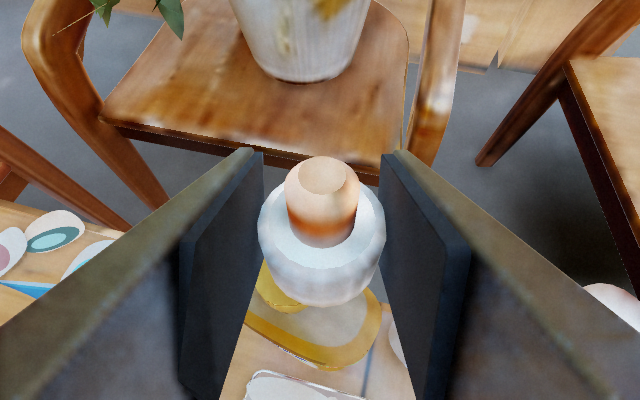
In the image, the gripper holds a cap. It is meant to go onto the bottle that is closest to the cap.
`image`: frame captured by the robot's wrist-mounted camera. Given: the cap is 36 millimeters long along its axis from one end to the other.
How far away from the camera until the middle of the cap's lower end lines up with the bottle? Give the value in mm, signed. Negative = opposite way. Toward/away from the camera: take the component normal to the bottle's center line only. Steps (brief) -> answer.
Lower end at [322, 251], bottle at [286, 270]
Gap along the axis ≈ 31.7 mm
Pushed straight on, it lands at [322, 279]
Its miss has a component of 16.6 px toward the camera
Scale that way ≈ 2.7 px/mm
Offset = 16.6 / 2.7 = 6.1 mm
Answer: +6.1

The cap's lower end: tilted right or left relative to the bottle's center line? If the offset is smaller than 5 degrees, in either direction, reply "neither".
neither

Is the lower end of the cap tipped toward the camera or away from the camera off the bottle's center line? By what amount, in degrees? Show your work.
If it were straight, the cap would be seen about 19° from end-on
It's seen about 24° from end-on
Its upper end leans 24 - 19 = 5° away from the camera, so its lower end points toward the camera
Answer: toward, 5 degrees

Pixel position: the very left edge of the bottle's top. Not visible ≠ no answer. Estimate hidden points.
[252, 278]

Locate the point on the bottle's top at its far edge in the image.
[281, 239]

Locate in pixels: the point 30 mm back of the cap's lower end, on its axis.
[322, 192]

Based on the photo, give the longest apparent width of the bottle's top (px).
68 px

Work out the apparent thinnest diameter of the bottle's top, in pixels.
65 px

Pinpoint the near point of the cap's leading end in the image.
[335, 306]

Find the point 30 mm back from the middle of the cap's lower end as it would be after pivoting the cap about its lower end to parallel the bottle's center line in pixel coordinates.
[321, 204]
